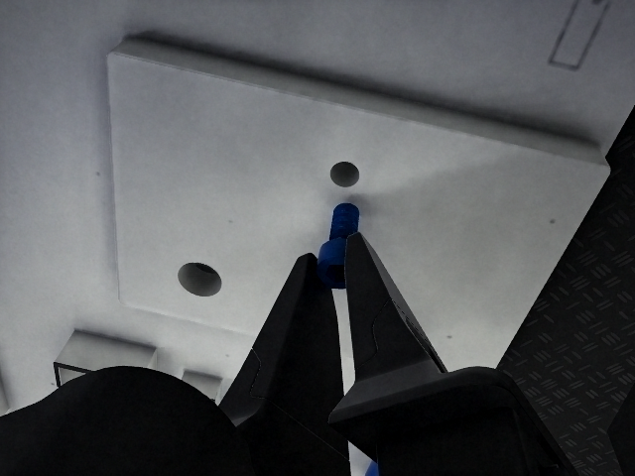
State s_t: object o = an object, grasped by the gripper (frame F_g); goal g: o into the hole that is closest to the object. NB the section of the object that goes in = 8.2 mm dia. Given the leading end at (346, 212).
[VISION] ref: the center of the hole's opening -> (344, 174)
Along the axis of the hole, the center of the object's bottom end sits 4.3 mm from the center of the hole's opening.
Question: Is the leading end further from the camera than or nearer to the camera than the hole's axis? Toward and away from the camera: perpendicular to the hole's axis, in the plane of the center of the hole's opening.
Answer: further
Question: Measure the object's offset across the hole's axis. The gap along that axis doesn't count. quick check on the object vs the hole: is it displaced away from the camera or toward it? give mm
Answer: away from the camera, 11 mm
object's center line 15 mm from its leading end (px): (342, 242)
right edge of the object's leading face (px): (359, 214)
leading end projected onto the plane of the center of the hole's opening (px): (347, 204)
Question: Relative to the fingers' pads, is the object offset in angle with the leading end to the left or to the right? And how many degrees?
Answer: 3 deg right
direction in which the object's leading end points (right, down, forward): [0.12, -0.65, 0.75]
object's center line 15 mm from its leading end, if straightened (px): (341, 240)
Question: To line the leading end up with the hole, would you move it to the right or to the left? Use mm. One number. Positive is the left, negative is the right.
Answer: 3
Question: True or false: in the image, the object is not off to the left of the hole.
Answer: True
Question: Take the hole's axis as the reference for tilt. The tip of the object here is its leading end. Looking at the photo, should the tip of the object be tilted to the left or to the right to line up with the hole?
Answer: To the right.
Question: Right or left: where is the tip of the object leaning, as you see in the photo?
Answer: left
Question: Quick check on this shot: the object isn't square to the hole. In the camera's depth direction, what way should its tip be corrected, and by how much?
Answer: Away from the camera, 3°
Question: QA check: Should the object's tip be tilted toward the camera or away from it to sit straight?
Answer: The tip should be tilted 3° away from the camera.
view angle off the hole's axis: 31 deg
